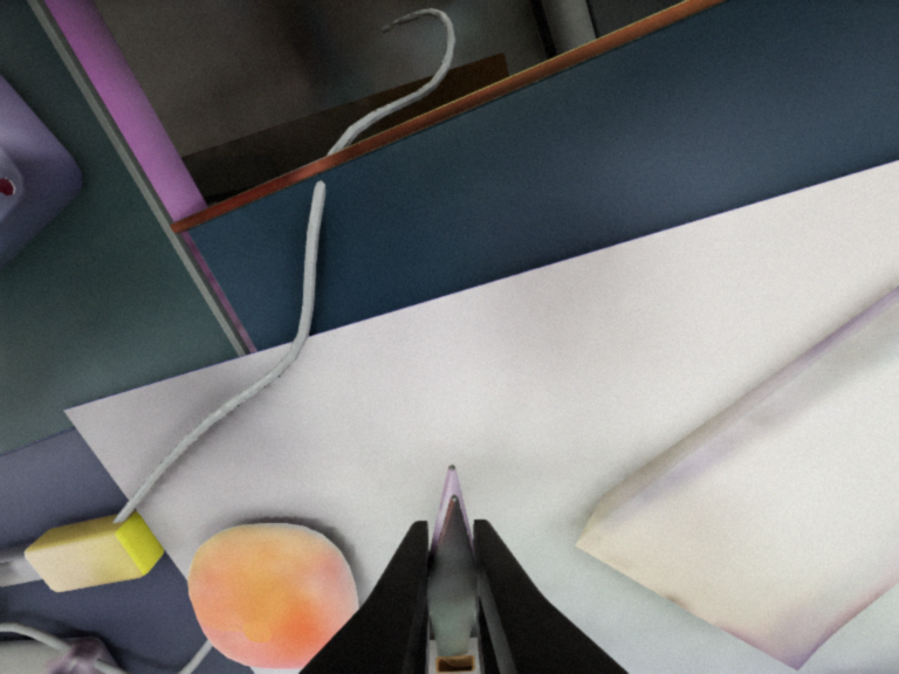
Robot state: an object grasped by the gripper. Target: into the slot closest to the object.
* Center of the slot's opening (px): (455, 664)
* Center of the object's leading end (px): (452, 652)
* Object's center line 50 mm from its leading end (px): (452, 617)
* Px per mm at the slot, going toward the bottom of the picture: 3.6
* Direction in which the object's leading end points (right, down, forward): [0.00, 0.66, 0.75]
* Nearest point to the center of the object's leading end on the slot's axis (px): (452, 662)
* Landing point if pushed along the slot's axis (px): (454, 654)
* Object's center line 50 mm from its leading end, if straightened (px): (402, 614)
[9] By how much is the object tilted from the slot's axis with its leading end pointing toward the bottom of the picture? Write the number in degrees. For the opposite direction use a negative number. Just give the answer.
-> -1.1
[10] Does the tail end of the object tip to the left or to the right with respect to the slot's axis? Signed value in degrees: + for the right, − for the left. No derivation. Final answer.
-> 15.1
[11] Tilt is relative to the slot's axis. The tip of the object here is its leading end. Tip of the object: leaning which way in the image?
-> Left
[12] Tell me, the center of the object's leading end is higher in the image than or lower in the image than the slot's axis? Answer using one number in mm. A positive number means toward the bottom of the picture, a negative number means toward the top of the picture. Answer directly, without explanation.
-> -2.8
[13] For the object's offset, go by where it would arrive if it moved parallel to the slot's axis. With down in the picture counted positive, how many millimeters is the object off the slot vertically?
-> -2.8 mm
